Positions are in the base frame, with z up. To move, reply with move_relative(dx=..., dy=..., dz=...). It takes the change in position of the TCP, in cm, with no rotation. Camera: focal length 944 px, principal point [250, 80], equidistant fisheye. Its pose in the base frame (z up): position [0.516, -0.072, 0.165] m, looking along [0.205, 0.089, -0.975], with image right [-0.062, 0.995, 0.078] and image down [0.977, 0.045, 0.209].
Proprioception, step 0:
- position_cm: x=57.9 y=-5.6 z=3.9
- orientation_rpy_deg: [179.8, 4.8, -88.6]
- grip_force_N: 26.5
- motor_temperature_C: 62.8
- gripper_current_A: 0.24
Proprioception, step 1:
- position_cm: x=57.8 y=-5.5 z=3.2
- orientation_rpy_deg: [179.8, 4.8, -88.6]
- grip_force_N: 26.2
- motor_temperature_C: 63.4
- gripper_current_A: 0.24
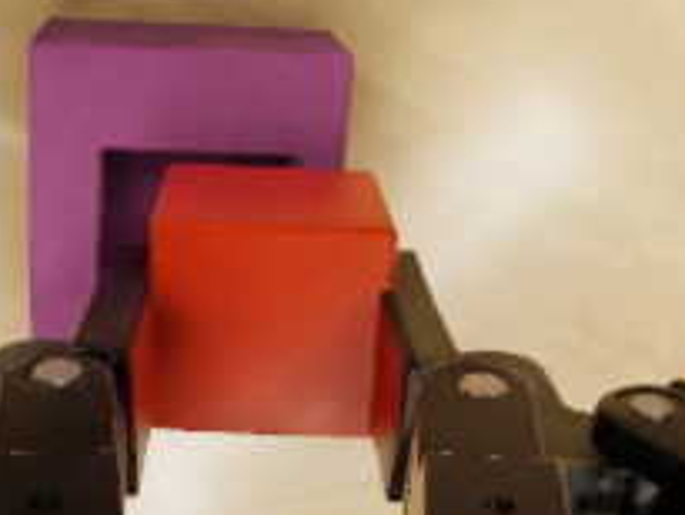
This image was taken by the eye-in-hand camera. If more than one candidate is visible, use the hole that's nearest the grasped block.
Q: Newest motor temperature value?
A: 63.4 C
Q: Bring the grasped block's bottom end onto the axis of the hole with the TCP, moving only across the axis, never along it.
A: move_relative(dx=0.1, dy=-1.1, dz=0.0)
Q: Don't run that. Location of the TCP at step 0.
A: x=57.9 y=-5.6 z=3.9
